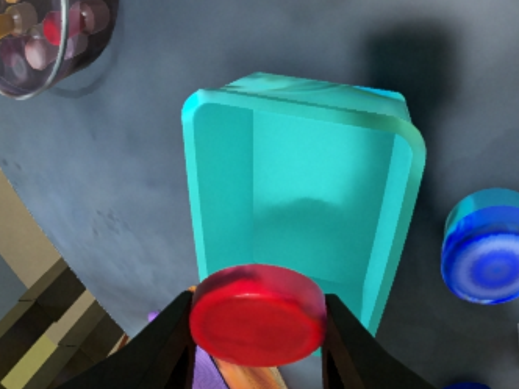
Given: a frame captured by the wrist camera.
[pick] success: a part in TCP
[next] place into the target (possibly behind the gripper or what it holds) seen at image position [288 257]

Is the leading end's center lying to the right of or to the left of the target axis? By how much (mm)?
Left, 1.9 mm
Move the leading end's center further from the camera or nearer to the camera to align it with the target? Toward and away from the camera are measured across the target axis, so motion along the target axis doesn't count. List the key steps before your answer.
Leading end at x=258, y=306, target at x=288, y=257
Gap along the axis ≈ 26.7 mm
Pushed straight in, it lands at x=288, y=243
Its miss has a component of 13.0 px nearer to the camera
Scale that way ≈ 2.16 px/mm
Offset = 13.0 / 2.16 = 6.0 mm
Final answer: Further
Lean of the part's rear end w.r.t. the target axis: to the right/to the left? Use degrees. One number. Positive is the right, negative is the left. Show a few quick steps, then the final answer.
Leading end at x=258, y=306
10 mm back along its center line: x=258, y=337
If it were straight, that would be at x=245, y=334
The difference has a component of 12.6 px to the right
At about 4.0 px/mm, that's 12.6 / 4.0 = 3.2 mm
Its rear end leans asin(3.2 / 10) = 19° that way, so its leading end points to the left
Final answer: +19
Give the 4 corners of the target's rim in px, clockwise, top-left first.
x=191, y=98, x=416, y=135, x=356, y=360, x=213, y=321
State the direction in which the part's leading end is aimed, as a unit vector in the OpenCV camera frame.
[0.00, -0.44, 0.90]
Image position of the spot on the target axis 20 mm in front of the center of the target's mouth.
x=268, y=303
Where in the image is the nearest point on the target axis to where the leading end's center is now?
x=260, y=320
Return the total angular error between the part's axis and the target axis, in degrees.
19°
